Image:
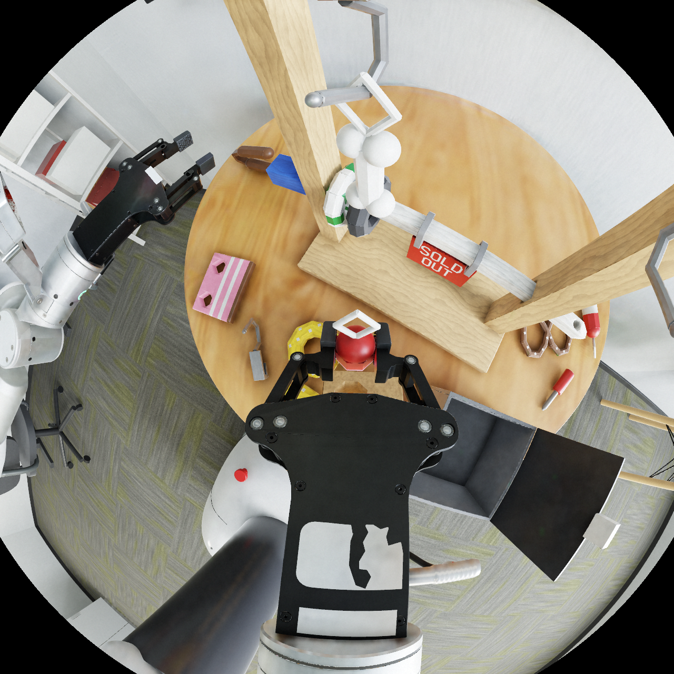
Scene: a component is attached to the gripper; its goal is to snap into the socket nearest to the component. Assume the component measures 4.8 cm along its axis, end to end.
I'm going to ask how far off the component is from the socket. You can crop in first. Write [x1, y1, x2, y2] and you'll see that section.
[230, 250, 440, 460]
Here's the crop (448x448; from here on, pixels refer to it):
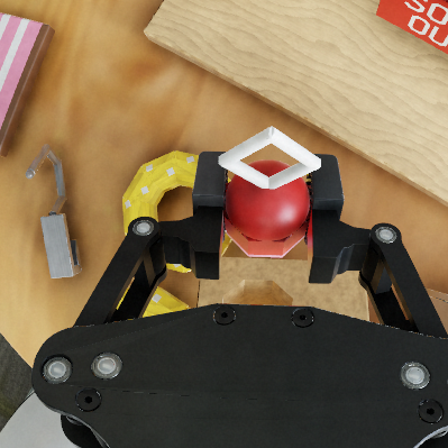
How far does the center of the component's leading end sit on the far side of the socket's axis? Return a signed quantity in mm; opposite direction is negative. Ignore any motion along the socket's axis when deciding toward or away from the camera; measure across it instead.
8.3
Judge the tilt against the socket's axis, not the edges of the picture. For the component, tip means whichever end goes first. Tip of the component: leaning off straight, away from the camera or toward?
Away
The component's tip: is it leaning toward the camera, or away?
away
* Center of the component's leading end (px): x=266, y=220
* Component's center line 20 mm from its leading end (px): x=268, y=189
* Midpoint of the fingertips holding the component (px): x=267, y=183
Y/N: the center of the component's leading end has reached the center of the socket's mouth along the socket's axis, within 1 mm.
No
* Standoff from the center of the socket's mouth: 36.9 mm
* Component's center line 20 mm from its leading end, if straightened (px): x=269, y=171
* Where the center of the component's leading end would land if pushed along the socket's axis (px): x=260, y=288
